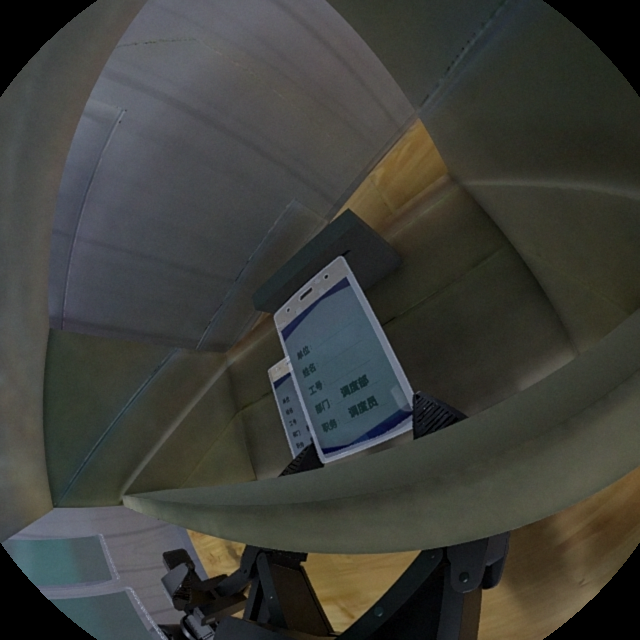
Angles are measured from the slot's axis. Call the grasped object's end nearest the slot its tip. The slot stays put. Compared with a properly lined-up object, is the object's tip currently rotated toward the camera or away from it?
The tip is rotated 3° away from the camera.
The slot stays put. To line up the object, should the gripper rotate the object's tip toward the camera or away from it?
Rotate the tip 3° toward the camera.
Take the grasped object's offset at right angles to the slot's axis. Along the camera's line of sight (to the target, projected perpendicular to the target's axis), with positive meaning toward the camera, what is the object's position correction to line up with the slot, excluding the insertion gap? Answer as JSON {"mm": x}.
{"mm": -9.3}
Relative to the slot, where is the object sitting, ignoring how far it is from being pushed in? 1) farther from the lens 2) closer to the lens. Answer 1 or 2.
2
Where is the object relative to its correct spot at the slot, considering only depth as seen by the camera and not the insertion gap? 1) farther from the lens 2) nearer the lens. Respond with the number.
2
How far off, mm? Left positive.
8.3 mm
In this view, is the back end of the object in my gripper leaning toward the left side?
No
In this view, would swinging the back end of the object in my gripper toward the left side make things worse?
No
